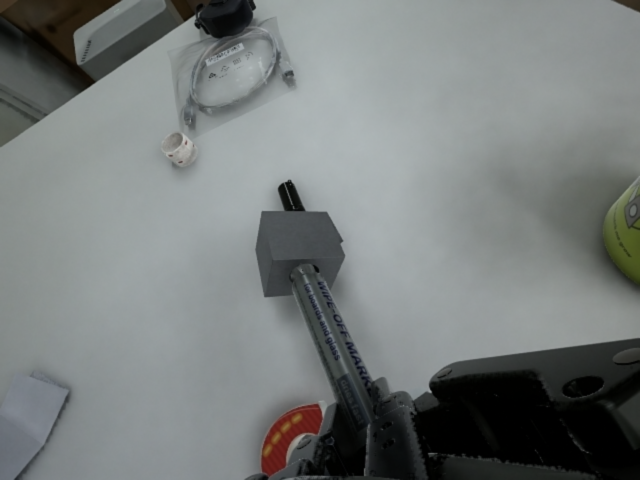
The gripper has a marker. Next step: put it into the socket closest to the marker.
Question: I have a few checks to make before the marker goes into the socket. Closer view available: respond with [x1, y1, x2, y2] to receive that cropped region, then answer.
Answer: [220, 220, 380, 380]
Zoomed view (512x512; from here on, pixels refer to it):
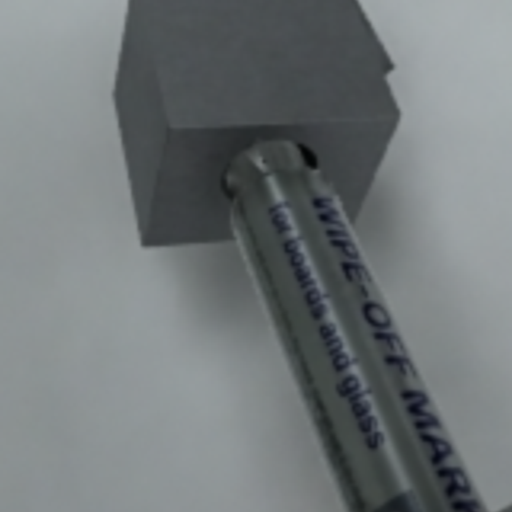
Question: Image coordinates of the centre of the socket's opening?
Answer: (269, 174)
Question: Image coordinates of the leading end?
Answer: (254, 142)
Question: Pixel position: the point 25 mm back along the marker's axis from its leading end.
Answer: (301, 250)
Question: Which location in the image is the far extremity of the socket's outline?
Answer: (277, 201)
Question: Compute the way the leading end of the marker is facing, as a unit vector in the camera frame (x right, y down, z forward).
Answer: [-0.35, -0.67, 0.65]
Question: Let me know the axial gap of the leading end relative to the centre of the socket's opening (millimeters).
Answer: 1
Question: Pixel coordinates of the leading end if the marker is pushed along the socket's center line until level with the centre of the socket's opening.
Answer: (252, 136)
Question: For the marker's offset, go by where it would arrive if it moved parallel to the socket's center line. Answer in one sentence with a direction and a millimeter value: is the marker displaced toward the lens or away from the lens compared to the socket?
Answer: It is displaced 13 mm toward the lens.
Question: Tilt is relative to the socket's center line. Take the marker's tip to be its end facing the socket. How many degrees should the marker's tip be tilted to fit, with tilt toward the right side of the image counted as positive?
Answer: 6°
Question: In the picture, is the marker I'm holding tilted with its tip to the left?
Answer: Yes
